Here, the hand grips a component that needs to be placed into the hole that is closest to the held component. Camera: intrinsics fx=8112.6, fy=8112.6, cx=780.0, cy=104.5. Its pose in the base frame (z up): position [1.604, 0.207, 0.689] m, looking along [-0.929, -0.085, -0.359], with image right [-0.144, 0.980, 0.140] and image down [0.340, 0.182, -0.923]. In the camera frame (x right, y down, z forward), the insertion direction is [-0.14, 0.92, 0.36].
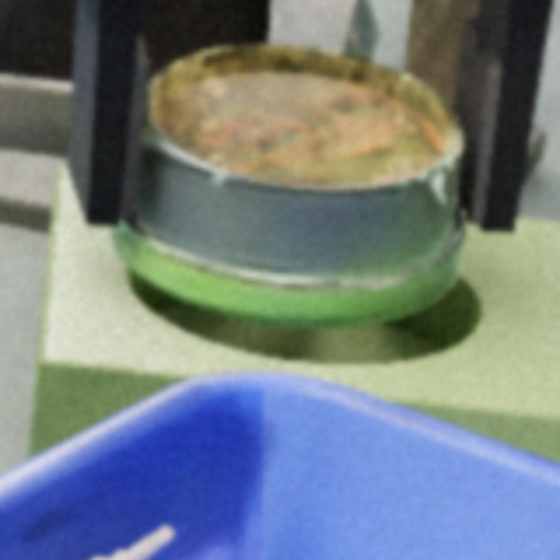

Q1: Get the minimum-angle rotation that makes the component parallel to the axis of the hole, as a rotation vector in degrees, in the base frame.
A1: [1, -5, 0]

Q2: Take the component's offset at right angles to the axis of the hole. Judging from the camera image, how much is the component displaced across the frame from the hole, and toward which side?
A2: 5 mm toward the left

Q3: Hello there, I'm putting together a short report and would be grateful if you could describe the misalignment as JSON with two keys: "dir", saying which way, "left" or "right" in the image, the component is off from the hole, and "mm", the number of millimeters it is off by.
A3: {"dir": "left", "mm": 5}

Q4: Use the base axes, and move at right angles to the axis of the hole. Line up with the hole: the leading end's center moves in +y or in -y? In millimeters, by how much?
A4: +y, 6 mm

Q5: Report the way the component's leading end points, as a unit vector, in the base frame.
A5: [-0.09, -0.01, -1.00]

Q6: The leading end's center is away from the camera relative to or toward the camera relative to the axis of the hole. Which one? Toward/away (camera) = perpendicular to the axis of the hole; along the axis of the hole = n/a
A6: away

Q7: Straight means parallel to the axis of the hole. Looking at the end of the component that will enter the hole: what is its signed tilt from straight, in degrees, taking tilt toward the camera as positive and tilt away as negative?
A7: -5°

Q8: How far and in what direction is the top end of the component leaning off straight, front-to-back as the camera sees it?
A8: 5° toward the camera

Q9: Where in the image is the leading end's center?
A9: (285, 248)

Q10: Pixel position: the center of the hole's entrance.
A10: (304, 291)

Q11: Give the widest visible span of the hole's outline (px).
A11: 359 px

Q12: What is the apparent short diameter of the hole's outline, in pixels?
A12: 138 px

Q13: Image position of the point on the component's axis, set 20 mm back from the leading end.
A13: (296, 163)

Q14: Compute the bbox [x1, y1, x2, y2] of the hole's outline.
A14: [127, 220, 481, 364]

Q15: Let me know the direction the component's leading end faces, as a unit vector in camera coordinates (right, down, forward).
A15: [-0.14, 0.89, 0.44]

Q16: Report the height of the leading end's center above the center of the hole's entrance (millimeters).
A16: 7 mm

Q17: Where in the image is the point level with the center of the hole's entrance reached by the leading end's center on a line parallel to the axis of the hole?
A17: (281, 279)

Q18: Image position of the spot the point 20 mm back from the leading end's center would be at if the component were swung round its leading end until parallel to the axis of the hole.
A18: (297, 159)

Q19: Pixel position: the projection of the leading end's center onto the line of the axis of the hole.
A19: (308, 259)
